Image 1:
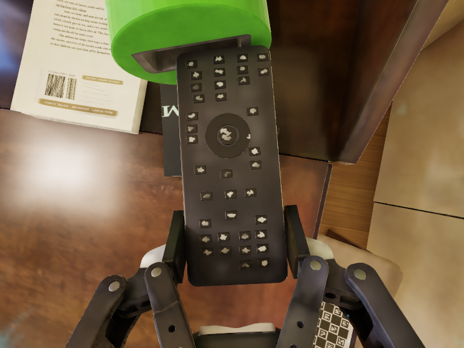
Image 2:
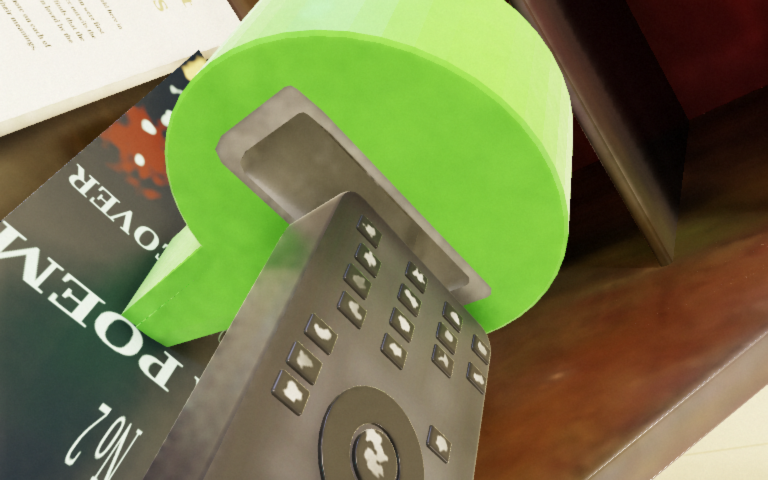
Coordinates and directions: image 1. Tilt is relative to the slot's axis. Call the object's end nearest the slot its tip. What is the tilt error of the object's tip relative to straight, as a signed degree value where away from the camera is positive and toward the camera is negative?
+3°
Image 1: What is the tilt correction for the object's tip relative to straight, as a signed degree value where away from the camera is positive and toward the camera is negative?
-3°
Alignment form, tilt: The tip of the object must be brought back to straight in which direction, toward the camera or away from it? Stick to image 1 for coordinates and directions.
The tip must be brought back 3° toward the camera.
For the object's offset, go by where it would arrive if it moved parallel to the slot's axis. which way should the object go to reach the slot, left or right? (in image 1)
left
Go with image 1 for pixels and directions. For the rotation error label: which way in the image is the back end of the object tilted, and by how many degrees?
Left, 4°
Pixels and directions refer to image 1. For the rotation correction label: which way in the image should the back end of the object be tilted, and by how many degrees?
Right, 4°
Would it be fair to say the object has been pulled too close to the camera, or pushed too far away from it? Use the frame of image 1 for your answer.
pushed
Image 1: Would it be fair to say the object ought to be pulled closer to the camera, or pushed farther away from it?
pulled
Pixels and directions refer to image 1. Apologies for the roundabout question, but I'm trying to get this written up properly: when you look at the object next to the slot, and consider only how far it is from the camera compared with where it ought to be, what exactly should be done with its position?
Move it closer to the camera
